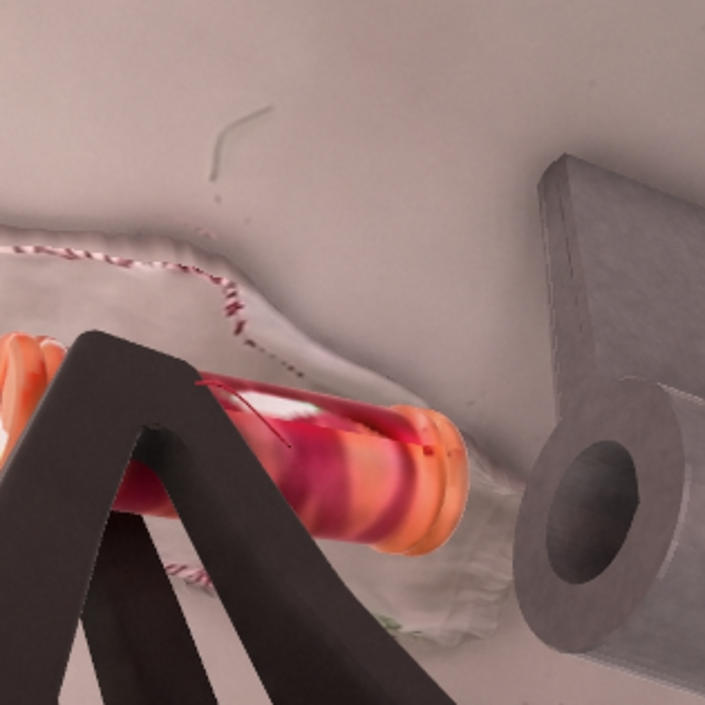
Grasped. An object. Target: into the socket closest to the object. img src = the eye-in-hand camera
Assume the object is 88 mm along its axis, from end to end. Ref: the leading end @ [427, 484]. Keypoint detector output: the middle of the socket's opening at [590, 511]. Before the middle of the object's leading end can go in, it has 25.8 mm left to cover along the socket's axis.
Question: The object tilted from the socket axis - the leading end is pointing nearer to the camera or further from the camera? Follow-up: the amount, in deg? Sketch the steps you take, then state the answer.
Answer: If it were straight, the object would be seen about 66° from end-on
It's seen about 54° from end-on
Its tail end leans 66 - 54 = 12° nearer to the camera, so its leading end points further from the camera
Final answer: Further, 12 degrees
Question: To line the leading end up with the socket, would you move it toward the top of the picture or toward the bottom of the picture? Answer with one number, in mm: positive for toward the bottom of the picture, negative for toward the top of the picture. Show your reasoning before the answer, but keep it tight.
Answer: Leading end at [427, 484], socket at [590, 511]
Gap along the axis ≈ 25.8 mm
Pushed straight in, it lands at [601, 543]
Its miss has a component of 26.9 px toward the bottom of the picture
Scale that way ≈ 7.45 px/mm
Offset = 26.9 / 7.45 = 3.6 mm
Final answer: -3.6
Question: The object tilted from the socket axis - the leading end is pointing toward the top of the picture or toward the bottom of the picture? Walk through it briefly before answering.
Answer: Leading end at [427, 484]
50 mm back along its center line: [70, 424]
If it were straight, that would be at [64, 360]
The difference has a component of 55.5 px toward the bottom of the picture
At about 8.42 px/mm, that's 55.5 / 8.42 = 6.6 mm
Its tail end leans asin(6.6 / 50) = 8° that way, so its leading end points toward the top of the picture
Final answer: Up
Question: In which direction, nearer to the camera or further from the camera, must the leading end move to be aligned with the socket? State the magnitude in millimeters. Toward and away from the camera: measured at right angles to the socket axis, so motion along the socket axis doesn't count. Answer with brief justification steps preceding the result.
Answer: Leading end at [427, 484], socket at [590, 511]
Gap along the axis ≈ 25.8 mm
Pushed straight in, it lands at [601, 543]
Its miss has a component of 19.6 px nearer to the camera
Scale that way ≈ 4.15 px/mm
Offset = 19.6 / 4.15 = 4.7 mm
Final answer: Further, 4.7 mm
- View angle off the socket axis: 59 degrees
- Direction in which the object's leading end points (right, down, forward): [0.91, 0.19, 0.37]
